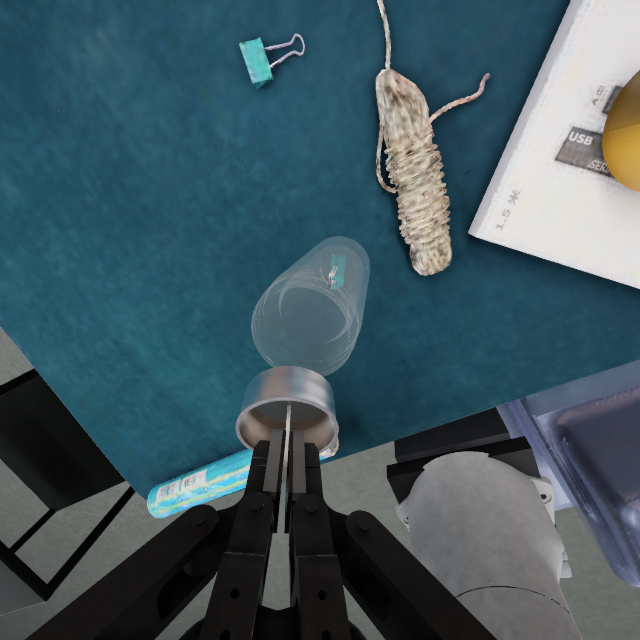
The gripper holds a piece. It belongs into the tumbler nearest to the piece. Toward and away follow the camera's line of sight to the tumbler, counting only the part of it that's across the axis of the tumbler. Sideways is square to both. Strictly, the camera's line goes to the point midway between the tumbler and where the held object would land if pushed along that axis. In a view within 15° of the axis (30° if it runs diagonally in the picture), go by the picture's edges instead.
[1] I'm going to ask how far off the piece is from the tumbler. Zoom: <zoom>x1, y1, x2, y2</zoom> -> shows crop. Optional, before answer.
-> <zoom>160, 200, 460, 500</zoom>
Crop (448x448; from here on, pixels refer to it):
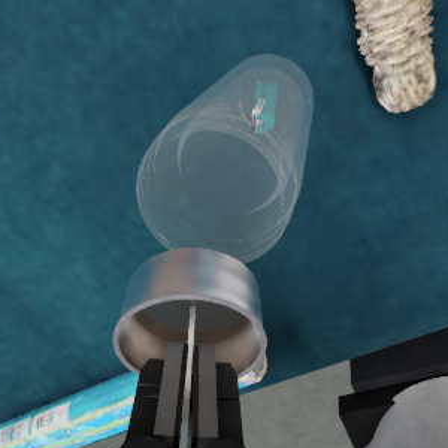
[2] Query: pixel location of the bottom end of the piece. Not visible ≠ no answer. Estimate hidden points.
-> (193, 294)
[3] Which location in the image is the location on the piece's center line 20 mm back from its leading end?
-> (190, 341)
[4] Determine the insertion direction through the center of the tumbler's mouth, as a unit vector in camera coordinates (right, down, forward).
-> [0.17, -0.35, 0.92]
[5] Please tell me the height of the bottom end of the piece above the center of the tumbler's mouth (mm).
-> 23.8
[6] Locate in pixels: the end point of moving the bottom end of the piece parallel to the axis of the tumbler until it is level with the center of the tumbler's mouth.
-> (208, 261)
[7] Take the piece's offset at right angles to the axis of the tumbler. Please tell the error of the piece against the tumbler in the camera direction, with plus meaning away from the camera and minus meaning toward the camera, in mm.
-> +26.0 mm
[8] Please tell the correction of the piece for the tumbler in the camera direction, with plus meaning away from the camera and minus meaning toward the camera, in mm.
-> -26.0 mm
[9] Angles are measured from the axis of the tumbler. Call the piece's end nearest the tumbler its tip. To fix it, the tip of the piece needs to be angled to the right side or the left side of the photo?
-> It needs to be angled to the right side.
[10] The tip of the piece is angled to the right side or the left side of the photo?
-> It is angled to the left side.
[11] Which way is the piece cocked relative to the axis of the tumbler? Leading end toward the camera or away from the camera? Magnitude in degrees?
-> 11 degrees toward
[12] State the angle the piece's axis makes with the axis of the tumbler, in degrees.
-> 20
